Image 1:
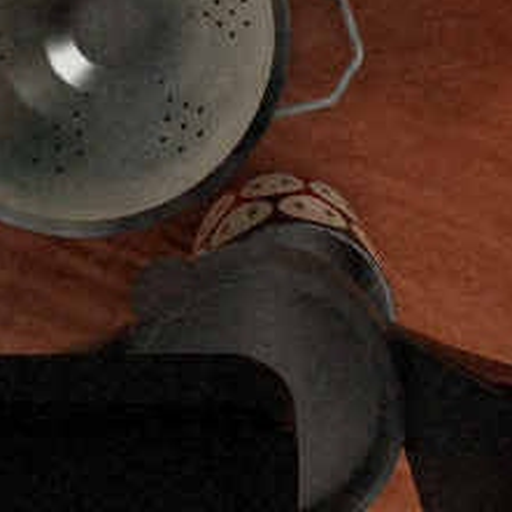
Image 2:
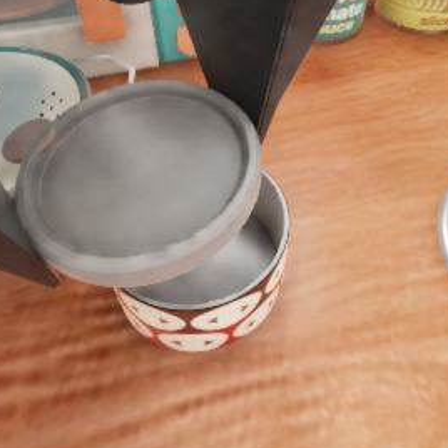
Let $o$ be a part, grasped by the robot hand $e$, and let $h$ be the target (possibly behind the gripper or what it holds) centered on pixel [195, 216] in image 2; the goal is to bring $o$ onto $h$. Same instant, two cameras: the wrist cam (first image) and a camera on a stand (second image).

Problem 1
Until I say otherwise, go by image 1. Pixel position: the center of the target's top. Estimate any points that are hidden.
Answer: (291, 328)

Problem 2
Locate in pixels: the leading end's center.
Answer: (259, 375)

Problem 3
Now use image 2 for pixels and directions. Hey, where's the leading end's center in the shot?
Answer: (147, 175)

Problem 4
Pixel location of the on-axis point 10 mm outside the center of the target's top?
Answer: (193, 197)

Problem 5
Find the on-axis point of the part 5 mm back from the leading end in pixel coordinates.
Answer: (143, 165)

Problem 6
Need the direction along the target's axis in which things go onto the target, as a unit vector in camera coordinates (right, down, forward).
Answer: [-0.03, 0.74, 0.68]

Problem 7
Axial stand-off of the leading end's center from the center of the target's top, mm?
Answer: 22.4 mm

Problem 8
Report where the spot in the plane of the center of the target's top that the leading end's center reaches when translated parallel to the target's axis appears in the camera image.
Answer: (157, 220)

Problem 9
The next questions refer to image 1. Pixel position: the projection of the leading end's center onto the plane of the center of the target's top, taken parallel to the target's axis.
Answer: (254, 307)

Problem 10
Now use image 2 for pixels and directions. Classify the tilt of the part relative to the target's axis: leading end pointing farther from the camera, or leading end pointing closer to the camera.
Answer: Farther

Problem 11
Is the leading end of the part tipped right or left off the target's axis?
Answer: Right

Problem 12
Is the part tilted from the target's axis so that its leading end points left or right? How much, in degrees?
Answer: 3.5° right
